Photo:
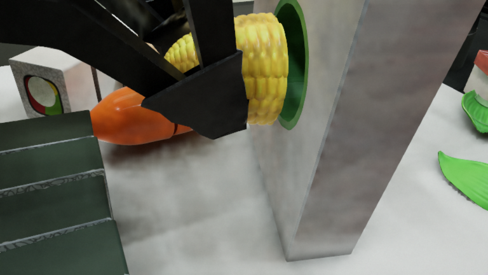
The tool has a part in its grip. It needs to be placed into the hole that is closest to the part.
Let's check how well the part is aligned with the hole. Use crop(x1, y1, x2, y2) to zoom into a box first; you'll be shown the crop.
crop(160, 0, 380, 220)
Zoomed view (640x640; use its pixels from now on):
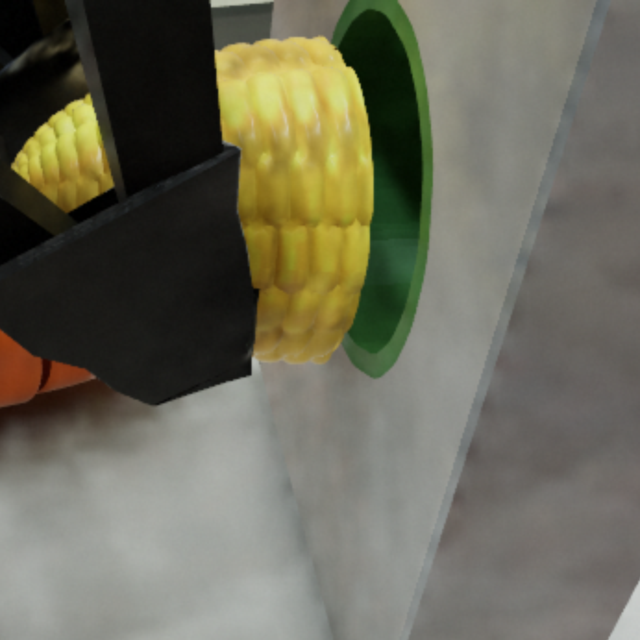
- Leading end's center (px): [314, 200]
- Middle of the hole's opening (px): [364, 182]
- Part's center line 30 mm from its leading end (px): [74, 202]
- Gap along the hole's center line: 5.4 mm
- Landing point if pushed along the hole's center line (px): [355, 199]
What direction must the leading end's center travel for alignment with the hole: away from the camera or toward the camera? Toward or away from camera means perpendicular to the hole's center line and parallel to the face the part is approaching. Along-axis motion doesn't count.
Toward
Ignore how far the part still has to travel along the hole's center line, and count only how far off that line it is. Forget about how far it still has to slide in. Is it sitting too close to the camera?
No
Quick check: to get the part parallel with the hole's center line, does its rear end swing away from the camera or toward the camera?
Away
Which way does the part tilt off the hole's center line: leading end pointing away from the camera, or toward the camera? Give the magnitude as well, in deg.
Away, 5 degrees
